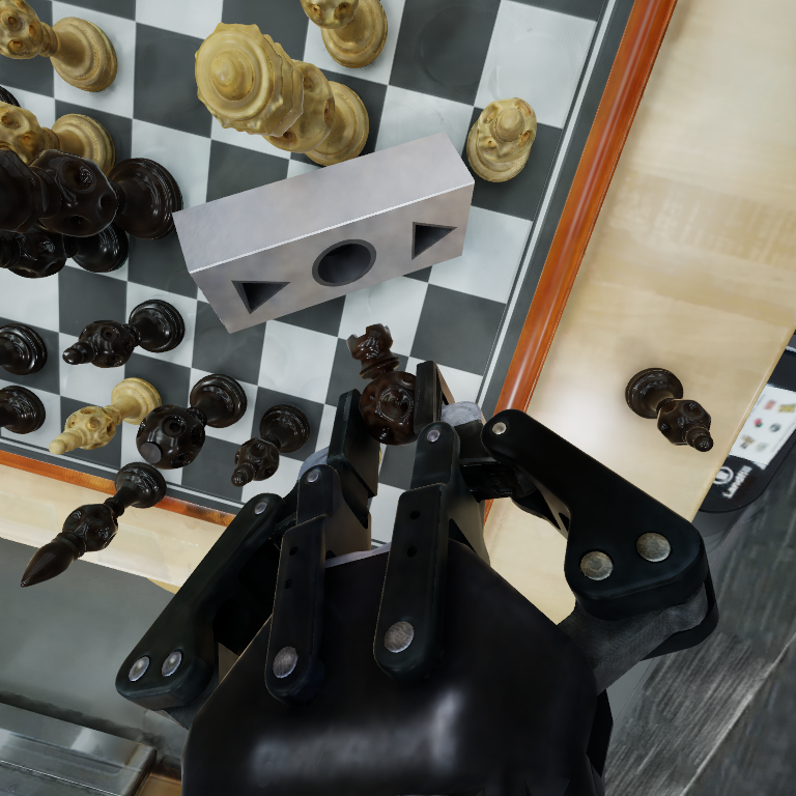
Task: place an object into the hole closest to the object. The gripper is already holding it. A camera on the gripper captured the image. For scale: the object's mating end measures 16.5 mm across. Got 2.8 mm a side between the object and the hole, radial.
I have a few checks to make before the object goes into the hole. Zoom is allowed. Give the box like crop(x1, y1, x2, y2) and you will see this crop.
crop(180, 200, 460, 480)
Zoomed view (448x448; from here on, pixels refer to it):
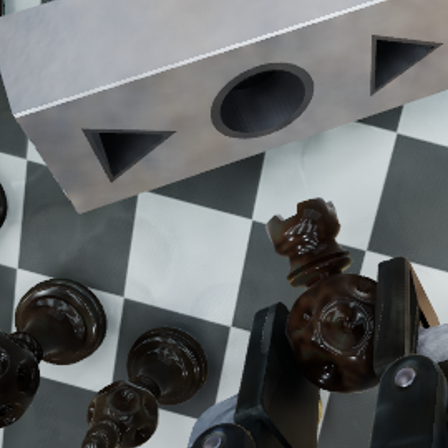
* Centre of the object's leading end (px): (298, 212)
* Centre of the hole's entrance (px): (262, 102)
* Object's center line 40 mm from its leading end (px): (363, 374)
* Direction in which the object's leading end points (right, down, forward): [-0.37, -0.92, 0.15]
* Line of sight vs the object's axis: 73°
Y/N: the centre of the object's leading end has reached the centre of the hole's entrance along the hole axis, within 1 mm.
No
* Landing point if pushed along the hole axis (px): (251, 102)
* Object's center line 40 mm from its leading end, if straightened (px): (363, 366)
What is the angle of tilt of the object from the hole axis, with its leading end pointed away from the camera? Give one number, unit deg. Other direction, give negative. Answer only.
-12
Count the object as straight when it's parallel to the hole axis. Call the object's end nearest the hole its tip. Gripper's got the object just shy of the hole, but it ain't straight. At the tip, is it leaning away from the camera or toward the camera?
Toward
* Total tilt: 12°
